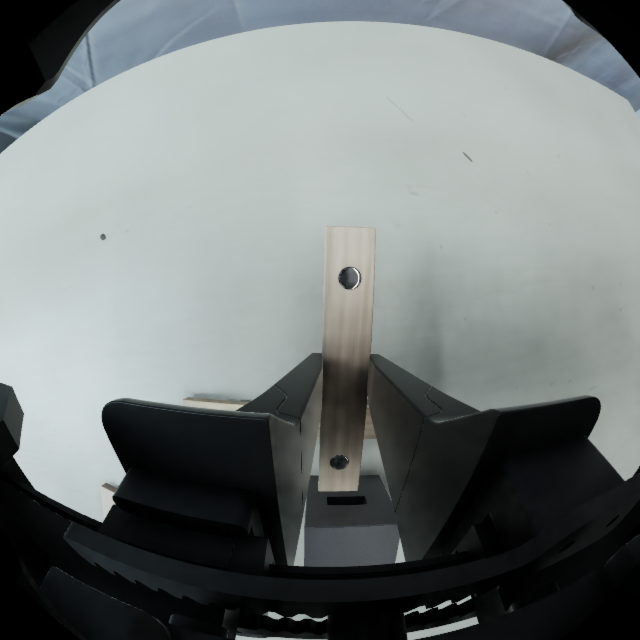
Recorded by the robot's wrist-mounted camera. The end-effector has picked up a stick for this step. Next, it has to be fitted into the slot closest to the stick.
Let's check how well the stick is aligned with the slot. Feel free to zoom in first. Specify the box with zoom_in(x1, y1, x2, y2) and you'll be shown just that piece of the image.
zoom_in(230, 310, 470, 550)
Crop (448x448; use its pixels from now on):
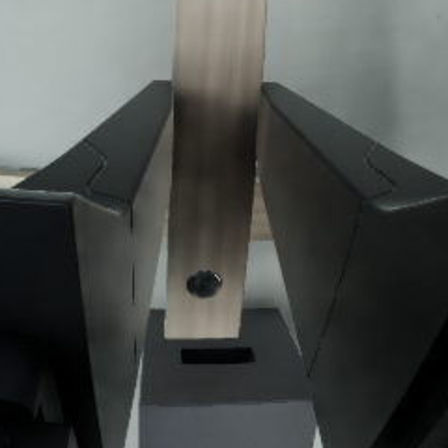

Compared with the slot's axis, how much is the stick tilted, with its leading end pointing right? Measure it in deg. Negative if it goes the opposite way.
-1

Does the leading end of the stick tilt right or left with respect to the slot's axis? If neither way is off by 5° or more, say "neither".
neither

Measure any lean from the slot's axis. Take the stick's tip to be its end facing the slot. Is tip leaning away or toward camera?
away

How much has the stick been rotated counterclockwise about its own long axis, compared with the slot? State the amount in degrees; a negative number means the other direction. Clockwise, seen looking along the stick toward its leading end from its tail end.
0

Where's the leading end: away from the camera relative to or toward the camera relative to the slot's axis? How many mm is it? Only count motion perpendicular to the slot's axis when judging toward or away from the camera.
8 mm toward

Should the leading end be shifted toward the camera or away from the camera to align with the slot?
away

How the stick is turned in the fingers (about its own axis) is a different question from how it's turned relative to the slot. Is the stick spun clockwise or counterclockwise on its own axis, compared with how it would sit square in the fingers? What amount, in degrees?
0°

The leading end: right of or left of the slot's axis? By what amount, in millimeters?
5 mm left

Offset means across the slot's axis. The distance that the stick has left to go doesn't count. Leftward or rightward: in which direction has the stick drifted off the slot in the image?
Leftward
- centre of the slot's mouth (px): [217, 356]
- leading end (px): [201, 330]
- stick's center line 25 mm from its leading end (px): [206, 248]
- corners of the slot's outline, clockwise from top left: [180, 348], [251, 347], [256, 363], [181, 364]
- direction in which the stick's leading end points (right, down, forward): [-0.02, 0.99, 0.17]
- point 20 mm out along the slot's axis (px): [221, 291]
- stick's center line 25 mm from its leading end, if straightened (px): [205, 237]
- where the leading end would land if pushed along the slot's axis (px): [199, 372]
